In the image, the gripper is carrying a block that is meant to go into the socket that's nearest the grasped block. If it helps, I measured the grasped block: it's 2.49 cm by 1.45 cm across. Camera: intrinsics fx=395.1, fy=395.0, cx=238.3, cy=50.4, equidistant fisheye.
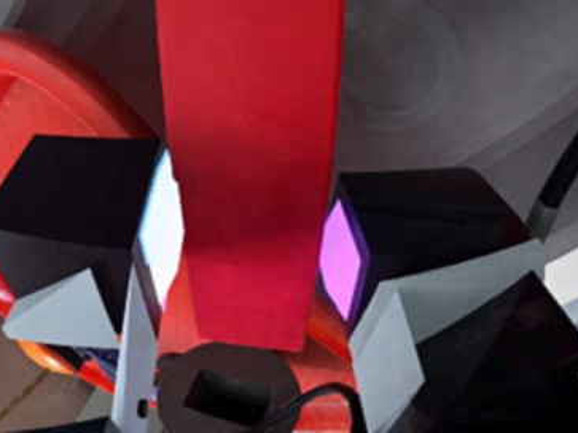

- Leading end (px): [253, 323]
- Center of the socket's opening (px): [228, 398]
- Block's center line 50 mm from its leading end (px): [255, 157]
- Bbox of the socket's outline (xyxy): [181, 367, 274, 429]
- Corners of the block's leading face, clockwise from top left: [210, 294], [307, 306], [303, 353], [195, 338]
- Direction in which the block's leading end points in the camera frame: [0.02, 0.95, 0.30]
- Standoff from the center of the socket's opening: 57 mm
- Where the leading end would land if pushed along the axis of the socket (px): [251, 388]
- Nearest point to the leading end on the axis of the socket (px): [220, 338]
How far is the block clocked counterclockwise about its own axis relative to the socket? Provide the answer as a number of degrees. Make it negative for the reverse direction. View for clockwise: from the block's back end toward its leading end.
+8
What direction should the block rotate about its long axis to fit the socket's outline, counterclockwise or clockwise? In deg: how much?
Clockwise, 8 degrees
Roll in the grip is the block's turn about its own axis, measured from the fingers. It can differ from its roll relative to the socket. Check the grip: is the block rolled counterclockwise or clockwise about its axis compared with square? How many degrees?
Clockwise, 11 degrees
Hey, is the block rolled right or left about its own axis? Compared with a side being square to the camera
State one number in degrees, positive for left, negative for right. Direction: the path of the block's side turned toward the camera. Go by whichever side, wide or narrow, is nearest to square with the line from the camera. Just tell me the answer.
+9
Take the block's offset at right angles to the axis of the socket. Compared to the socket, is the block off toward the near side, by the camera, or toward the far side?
Toward the far side, 4 mm.
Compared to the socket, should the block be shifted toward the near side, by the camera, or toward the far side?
Toward the near side, 4 mm.
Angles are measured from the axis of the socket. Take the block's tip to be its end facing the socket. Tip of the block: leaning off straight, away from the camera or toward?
Toward
